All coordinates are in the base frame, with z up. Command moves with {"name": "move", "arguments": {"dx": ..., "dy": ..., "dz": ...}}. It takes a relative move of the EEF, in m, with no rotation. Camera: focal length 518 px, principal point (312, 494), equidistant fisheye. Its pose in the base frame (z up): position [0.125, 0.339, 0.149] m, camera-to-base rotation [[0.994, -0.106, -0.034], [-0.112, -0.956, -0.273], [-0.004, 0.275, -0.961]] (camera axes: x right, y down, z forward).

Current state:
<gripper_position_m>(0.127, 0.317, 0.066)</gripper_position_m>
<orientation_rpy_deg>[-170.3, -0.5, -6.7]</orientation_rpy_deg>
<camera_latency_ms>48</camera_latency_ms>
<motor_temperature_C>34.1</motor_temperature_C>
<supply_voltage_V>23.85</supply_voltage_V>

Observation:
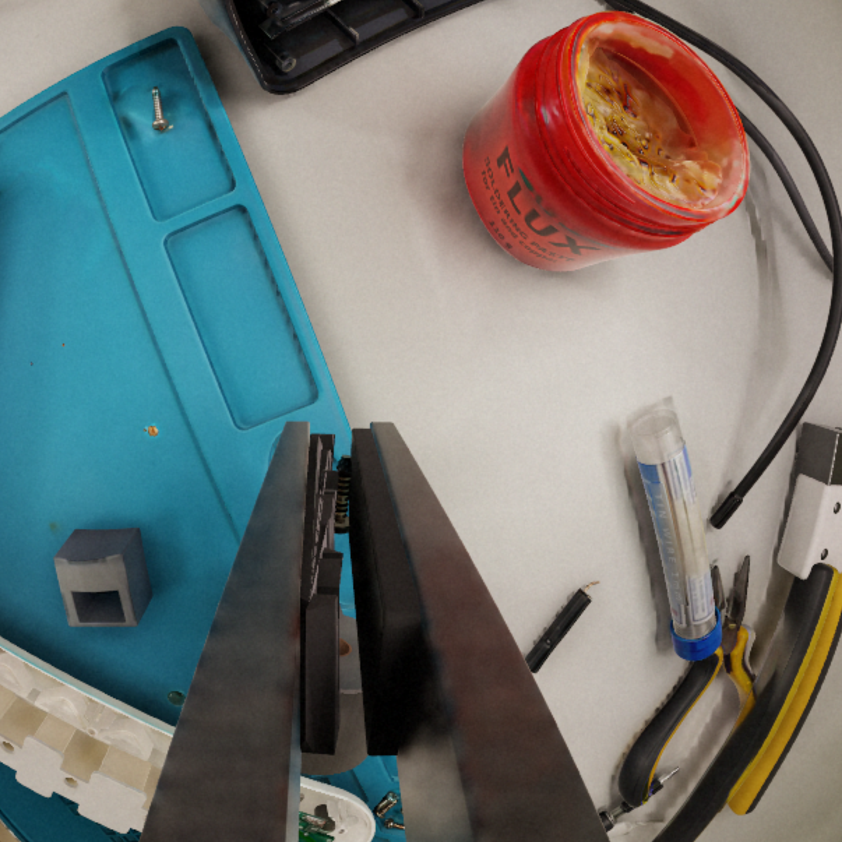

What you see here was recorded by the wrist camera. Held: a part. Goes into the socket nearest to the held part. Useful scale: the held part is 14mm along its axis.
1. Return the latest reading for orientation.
[-170.3, -0.5, -6.7]
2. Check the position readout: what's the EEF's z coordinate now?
0.066
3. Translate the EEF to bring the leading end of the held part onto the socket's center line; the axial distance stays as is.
{"name": "move", "arguments": {"dx": 0.003, "dy": -0.001, "dz": 0.004}}
